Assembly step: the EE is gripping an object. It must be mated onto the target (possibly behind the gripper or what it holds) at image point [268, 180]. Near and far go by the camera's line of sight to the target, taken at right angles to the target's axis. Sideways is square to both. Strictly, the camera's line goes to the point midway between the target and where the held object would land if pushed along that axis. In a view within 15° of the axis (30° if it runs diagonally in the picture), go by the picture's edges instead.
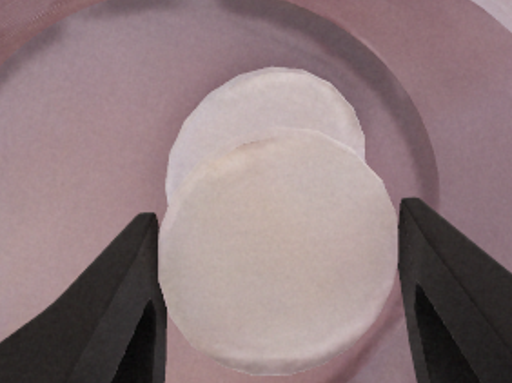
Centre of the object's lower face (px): (279, 254)
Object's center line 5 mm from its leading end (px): (286, 268)
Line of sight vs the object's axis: 31°
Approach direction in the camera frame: [-0.22, -0.17, 0.96]
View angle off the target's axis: 25°
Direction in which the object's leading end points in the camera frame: [-0.22, -0.15, 0.96]
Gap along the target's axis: 40.1 mm
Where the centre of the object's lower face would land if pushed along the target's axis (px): (242, 170)
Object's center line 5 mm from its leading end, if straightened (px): (286, 268)
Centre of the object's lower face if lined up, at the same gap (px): (312, 266)
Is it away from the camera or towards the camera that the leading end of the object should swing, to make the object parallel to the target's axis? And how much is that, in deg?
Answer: Towards, 1°
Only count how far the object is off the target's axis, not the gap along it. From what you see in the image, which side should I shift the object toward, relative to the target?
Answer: The right
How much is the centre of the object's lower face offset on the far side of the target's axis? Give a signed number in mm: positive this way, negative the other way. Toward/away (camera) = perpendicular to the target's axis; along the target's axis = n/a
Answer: -5.2
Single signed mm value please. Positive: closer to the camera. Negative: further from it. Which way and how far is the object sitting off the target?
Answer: 5.2
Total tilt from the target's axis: 1°
